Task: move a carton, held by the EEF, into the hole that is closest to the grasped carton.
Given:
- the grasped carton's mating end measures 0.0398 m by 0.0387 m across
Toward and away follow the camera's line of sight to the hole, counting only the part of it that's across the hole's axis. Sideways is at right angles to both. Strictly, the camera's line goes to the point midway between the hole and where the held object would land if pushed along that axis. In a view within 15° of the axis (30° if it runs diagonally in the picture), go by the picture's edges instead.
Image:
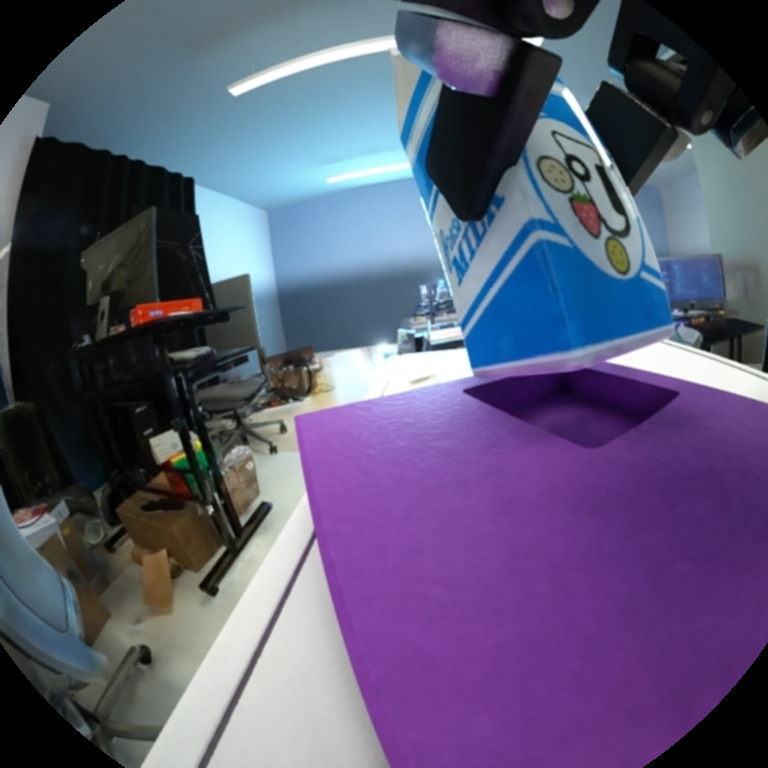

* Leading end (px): (574, 359)
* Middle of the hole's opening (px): (573, 391)
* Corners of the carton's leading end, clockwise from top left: (471, 380), (573, 352), (678, 336), (575, 372)
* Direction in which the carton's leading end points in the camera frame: [0.23, 0.97, 0.02]
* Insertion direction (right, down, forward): [0.13, 0.96, 0.26]
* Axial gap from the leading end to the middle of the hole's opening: 8 mm
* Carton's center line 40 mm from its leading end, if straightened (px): (557, 186)
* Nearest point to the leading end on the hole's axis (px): (574, 359)
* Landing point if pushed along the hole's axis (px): (573, 391)
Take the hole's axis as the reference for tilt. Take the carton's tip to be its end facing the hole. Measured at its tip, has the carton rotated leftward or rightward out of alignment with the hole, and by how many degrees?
Rightward, 13°
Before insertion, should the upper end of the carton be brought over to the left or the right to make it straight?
right
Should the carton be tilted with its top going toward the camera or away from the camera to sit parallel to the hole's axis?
Toward
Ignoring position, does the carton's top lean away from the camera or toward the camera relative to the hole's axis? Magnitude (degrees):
Away, 8°
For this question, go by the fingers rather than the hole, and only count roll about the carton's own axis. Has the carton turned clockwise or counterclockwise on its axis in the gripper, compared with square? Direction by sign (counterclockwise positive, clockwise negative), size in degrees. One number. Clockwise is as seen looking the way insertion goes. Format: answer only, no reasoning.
-1
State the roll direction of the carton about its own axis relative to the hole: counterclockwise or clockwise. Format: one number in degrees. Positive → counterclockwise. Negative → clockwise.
-5
